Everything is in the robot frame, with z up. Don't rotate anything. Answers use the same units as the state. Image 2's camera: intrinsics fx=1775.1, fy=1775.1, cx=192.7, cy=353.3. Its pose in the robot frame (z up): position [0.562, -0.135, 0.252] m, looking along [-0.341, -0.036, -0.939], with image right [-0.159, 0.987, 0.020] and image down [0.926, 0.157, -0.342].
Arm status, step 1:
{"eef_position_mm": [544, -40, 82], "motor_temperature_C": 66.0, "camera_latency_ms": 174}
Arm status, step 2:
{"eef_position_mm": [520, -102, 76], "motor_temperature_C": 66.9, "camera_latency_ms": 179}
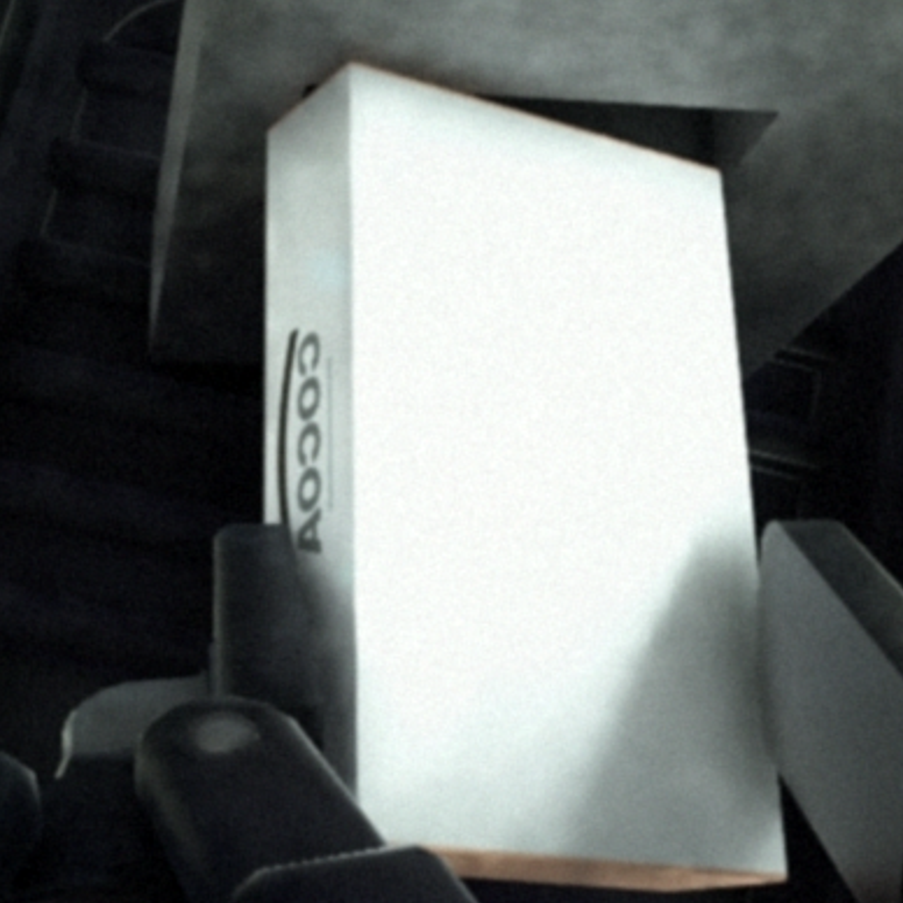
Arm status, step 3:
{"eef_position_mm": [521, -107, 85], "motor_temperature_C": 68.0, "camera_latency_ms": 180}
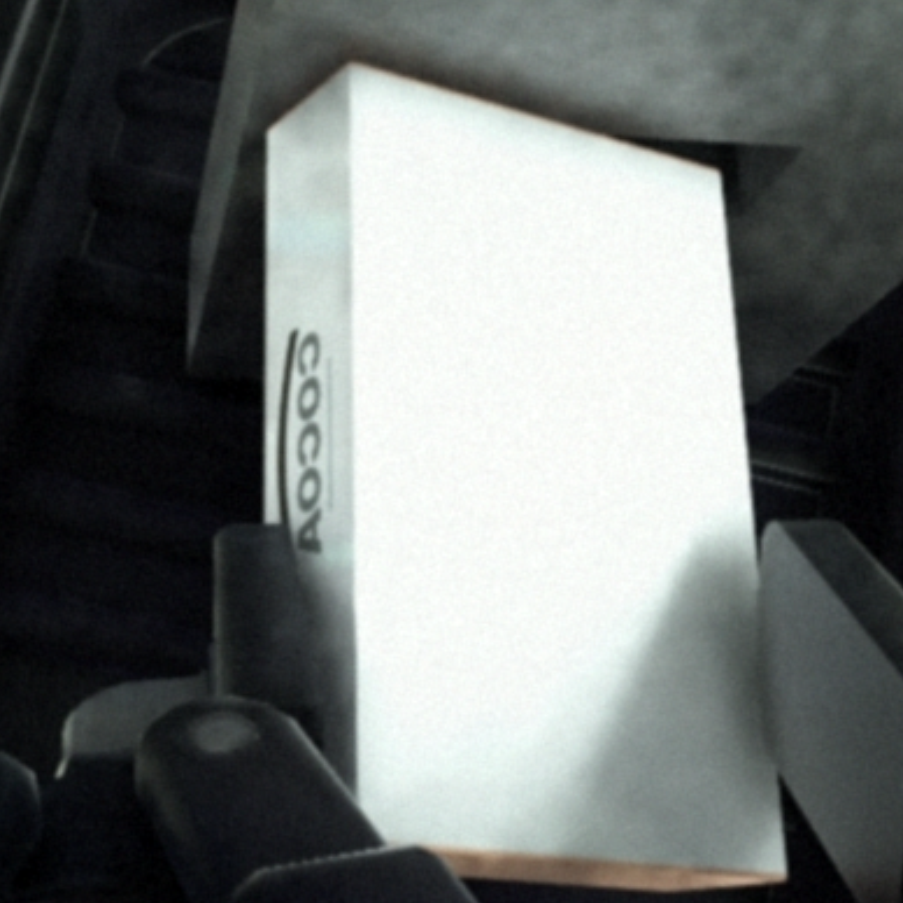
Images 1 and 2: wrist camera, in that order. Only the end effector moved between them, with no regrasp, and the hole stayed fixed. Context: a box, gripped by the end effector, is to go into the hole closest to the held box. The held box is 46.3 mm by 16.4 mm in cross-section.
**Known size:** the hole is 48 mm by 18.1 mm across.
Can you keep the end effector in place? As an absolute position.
[521, -107, 85]
